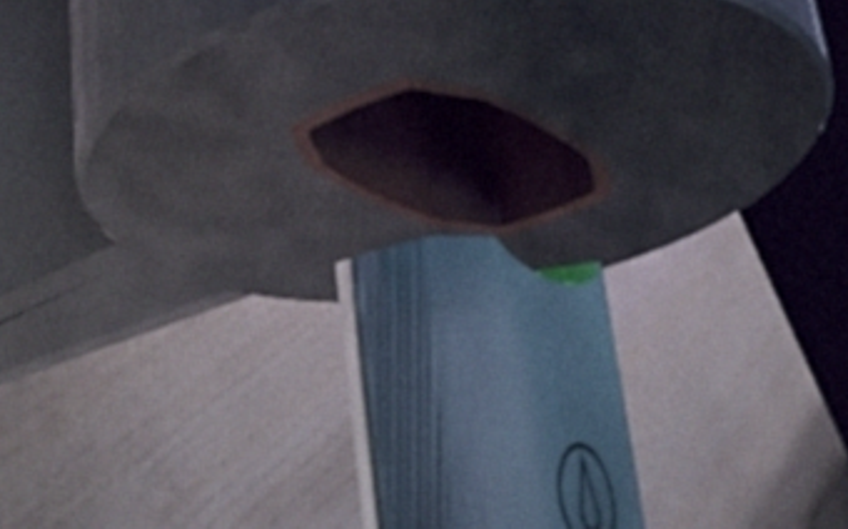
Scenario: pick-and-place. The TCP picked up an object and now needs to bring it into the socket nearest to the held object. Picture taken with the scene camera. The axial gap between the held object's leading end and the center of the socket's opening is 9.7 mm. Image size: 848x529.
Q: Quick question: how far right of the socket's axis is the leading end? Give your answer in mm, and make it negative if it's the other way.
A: 0
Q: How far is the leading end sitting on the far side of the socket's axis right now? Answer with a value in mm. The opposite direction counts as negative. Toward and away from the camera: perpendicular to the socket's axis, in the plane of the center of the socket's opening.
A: -3
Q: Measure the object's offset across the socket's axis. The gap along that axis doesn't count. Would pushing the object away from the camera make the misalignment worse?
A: No
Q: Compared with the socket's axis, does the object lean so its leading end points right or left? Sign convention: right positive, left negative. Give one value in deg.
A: 0
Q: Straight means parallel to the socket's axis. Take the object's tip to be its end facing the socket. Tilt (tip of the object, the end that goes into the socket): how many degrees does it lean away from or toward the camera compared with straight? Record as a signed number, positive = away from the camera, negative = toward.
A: -10°
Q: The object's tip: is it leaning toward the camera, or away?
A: toward
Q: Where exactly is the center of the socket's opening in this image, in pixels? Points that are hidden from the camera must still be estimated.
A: [458, 162]
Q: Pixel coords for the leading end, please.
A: [475, 269]
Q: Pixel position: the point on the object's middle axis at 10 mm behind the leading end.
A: [495, 411]
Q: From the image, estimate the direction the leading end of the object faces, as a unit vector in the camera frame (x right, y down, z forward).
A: [-0.13, -0.92, 0.36]
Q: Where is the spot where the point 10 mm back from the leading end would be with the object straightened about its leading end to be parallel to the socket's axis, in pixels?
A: [494, 405]
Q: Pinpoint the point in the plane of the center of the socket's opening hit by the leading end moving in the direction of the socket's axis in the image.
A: [459, 145]
